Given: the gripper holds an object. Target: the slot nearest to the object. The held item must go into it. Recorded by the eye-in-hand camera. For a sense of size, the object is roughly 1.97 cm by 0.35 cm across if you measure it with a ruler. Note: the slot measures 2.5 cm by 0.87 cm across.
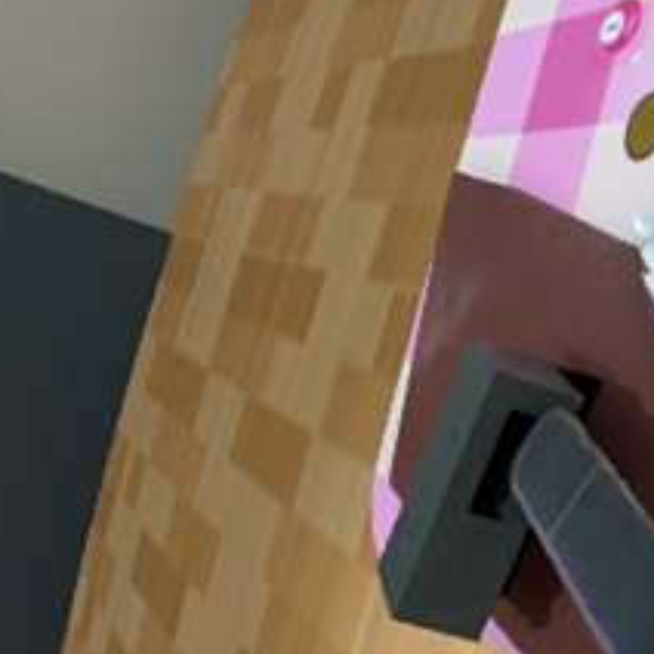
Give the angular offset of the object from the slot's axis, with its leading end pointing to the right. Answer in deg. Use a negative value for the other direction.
-1
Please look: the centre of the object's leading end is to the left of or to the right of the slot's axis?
right
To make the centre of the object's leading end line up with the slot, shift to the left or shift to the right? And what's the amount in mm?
6 mm left
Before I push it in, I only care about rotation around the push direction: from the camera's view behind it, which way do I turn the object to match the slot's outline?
Counterclockwise
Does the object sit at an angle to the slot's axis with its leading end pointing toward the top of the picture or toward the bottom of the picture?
up
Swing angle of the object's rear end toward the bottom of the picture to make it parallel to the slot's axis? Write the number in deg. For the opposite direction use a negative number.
-5
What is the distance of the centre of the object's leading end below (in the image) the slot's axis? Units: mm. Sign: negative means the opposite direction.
-7
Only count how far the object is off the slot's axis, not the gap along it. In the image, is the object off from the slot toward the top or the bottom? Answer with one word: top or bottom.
top
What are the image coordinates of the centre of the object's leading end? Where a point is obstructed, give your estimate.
(534, 436)
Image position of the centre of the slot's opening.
(507, 466)
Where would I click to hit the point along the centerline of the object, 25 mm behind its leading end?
(568, 490)
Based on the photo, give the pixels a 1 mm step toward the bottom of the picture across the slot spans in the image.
4.3
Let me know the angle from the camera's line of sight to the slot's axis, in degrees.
25
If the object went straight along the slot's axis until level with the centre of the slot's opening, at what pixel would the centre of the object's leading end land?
(533, 435)
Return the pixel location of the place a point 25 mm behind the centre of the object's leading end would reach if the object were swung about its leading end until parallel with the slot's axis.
(565, 480)
